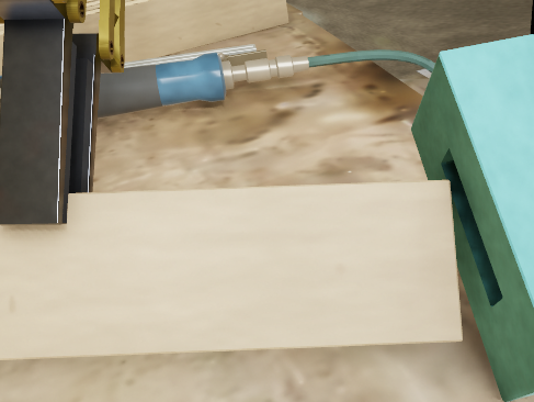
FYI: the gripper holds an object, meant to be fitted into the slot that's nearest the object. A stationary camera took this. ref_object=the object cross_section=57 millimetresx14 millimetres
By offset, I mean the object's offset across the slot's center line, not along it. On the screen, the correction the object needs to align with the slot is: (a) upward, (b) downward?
(a) upward

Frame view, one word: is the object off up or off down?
down

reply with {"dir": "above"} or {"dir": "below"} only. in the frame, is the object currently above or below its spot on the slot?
{"dir": "below"}

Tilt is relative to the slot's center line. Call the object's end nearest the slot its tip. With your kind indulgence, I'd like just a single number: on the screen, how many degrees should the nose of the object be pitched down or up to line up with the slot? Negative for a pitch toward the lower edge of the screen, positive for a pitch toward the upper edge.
+10°

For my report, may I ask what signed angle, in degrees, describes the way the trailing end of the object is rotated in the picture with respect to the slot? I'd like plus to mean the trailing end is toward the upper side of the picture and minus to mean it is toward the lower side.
+10°

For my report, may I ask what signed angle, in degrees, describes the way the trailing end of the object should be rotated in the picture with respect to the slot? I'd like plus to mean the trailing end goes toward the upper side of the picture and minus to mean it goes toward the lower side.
-10°

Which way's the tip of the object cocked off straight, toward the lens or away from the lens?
Toward

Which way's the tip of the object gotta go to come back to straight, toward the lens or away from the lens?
Away

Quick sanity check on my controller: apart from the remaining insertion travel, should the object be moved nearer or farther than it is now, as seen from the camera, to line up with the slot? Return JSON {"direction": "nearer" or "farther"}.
{"direction": "nearer"}
